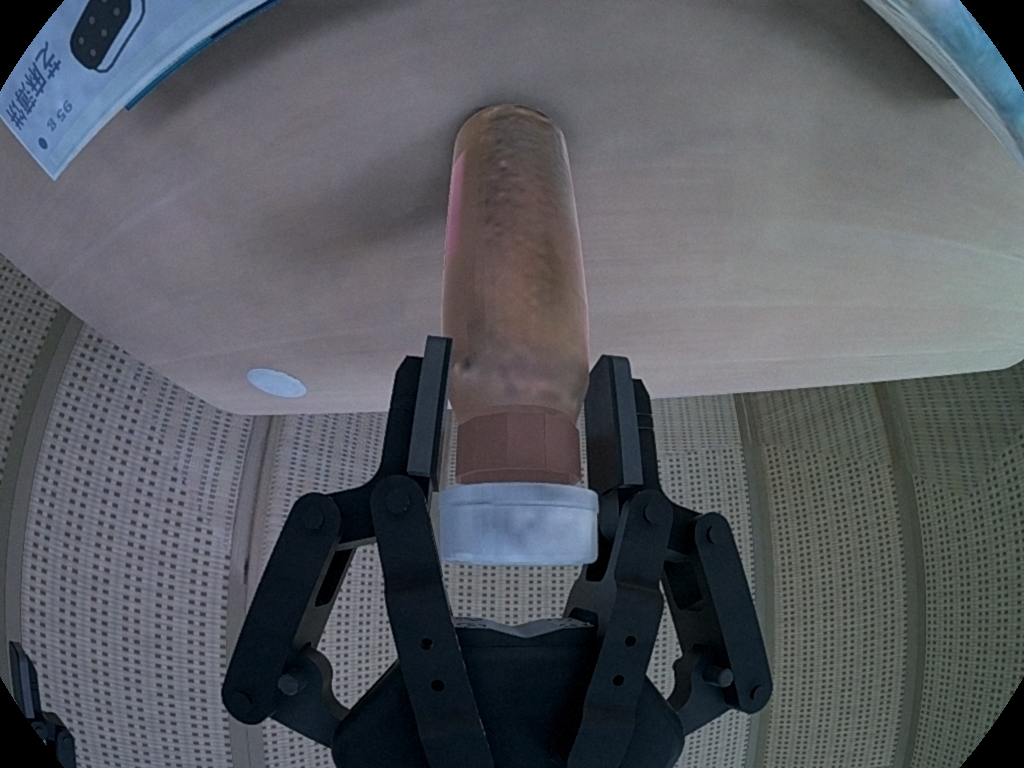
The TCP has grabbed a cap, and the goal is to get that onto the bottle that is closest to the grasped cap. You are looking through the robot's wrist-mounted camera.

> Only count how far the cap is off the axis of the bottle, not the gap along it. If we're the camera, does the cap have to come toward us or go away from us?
away from us
